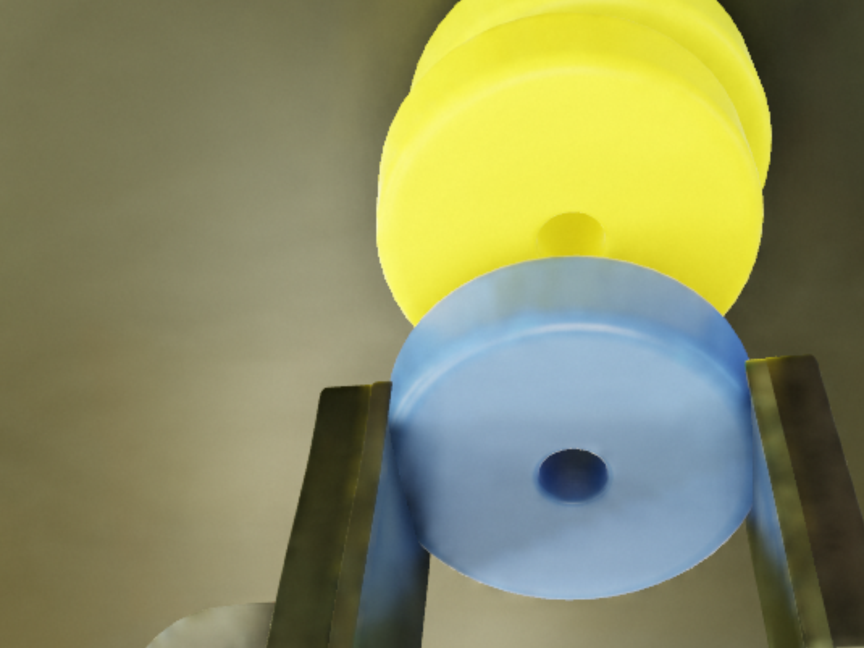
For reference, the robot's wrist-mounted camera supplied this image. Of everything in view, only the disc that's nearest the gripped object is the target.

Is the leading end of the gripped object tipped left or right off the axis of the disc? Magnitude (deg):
3° right
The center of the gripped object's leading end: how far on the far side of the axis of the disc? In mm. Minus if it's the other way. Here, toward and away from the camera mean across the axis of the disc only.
+16.6
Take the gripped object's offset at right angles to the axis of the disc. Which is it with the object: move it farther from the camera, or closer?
Move it closer to the camera, 16.6 mm.
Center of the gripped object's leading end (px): (571, 402)
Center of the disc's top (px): (571, 244)
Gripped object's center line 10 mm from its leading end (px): (573, 470)
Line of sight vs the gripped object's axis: 40°
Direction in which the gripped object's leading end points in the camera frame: [0.00, -0.67, 0.75]
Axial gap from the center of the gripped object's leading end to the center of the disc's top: 3.0 mm
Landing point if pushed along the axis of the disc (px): (569, 383)
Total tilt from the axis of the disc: 3°
